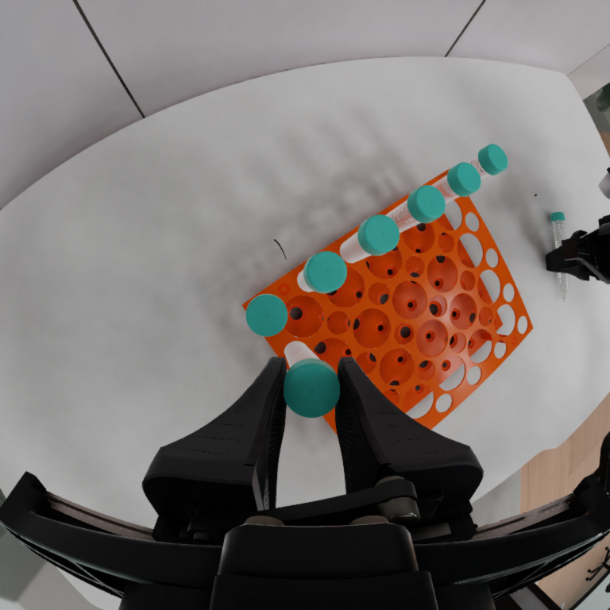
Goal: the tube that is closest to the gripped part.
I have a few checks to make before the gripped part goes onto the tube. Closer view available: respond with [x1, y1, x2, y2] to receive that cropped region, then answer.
[240, 320, 350, 430]
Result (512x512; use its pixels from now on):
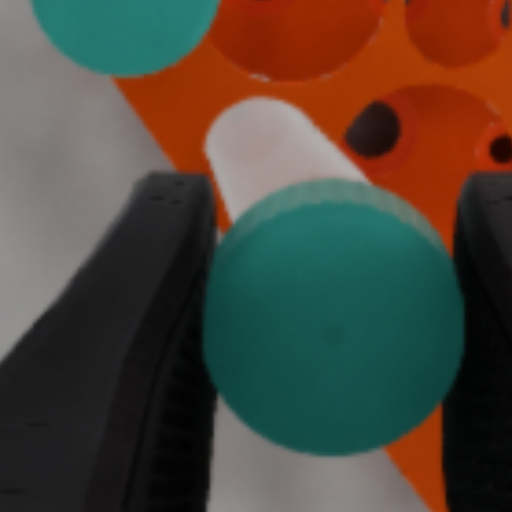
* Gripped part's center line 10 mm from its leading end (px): [333, 333]
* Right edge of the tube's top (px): [405, 248]
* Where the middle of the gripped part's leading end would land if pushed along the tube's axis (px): [287, 217]
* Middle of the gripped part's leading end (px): [331, 304]
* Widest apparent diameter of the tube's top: 159 px
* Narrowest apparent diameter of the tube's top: 149 px
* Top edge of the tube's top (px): [327, 172]
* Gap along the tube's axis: 0.033 m
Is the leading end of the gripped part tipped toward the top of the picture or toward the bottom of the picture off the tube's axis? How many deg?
Down, 3°
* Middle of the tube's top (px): [326, 250]
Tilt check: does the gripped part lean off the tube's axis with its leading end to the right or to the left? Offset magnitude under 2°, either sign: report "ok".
Right
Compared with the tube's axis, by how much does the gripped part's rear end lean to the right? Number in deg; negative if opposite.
-7
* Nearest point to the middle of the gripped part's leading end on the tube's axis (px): [380, 345]
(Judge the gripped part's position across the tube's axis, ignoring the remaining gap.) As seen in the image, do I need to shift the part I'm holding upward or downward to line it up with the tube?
downward
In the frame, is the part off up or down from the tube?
up
